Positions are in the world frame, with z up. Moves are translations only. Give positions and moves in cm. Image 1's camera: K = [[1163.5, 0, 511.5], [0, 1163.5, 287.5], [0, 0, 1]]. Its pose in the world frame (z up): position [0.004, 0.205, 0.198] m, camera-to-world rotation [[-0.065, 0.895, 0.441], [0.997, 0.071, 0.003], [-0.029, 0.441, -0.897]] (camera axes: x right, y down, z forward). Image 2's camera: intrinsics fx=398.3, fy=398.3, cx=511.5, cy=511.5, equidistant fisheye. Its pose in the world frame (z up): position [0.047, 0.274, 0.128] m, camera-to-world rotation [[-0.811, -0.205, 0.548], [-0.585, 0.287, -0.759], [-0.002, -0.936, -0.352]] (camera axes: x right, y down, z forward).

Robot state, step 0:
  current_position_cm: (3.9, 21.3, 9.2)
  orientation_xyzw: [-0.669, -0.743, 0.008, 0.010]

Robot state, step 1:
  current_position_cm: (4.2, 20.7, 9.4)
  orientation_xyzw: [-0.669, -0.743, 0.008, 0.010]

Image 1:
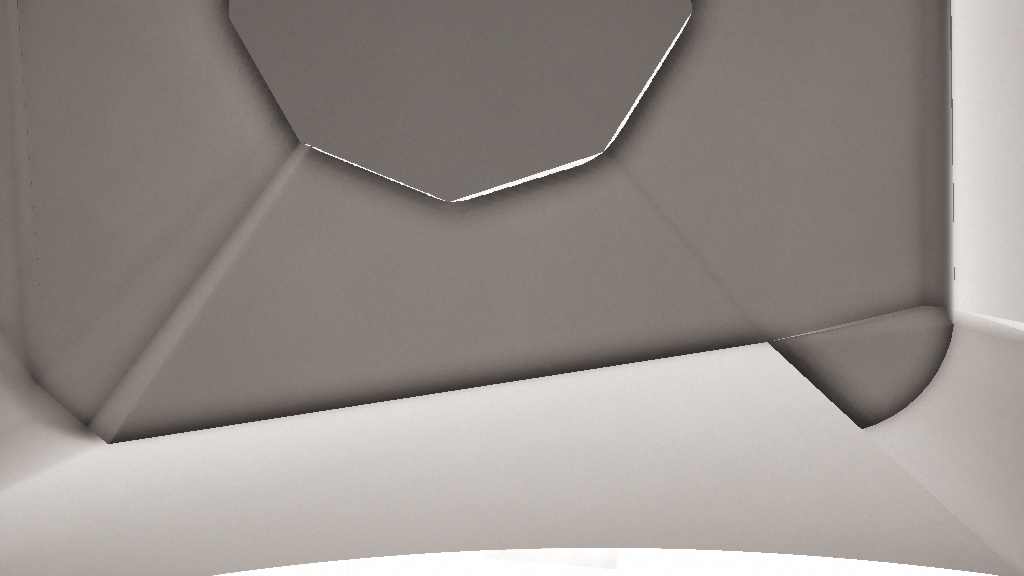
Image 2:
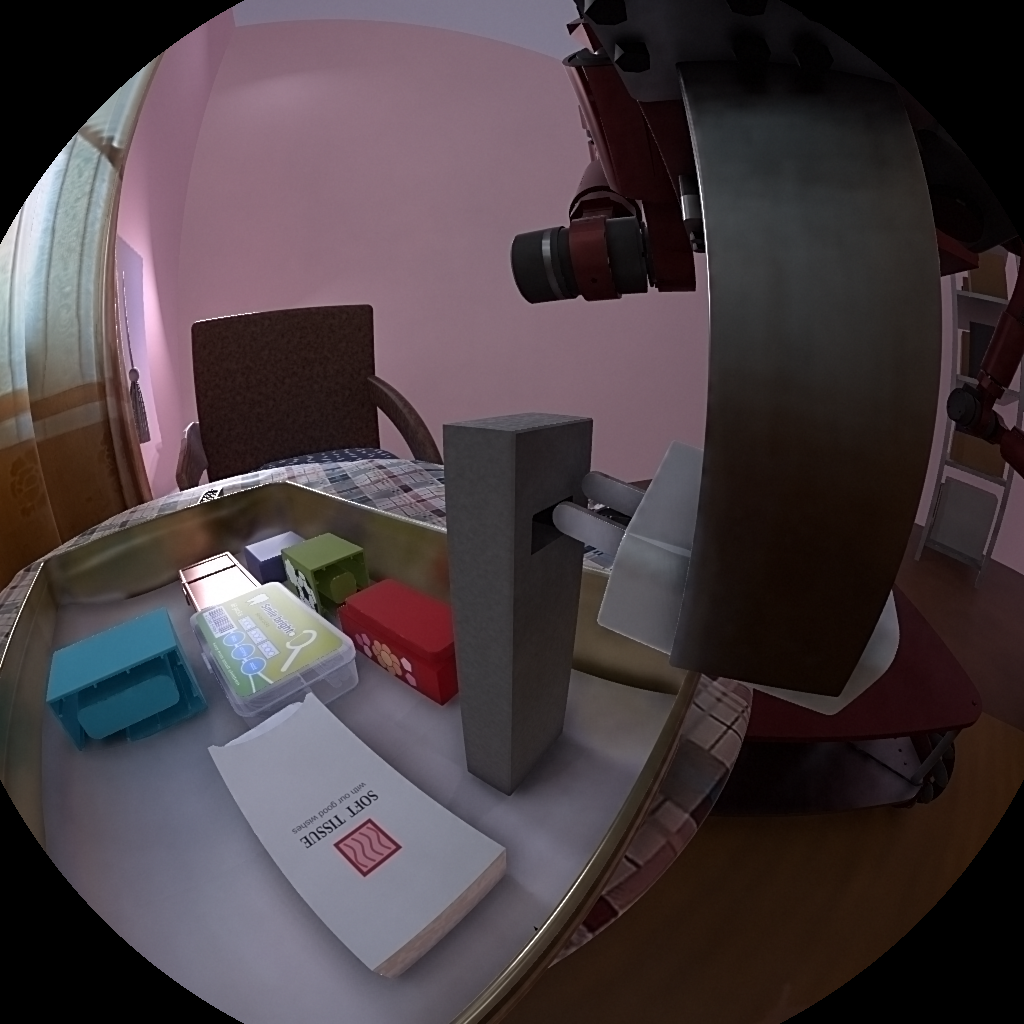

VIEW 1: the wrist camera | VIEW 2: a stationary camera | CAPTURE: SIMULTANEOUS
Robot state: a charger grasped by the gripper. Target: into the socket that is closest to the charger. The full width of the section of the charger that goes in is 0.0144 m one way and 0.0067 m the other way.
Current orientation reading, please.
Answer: [-0.669, -0.743, 0.008, 0.010]
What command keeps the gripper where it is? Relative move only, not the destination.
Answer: (0.0, 0.0, 0.0)
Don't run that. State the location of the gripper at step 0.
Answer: (3.9, 21.3, 9.2)
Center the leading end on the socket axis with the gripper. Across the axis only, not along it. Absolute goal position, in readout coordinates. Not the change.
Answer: (4.2, 20.9, 8.8)
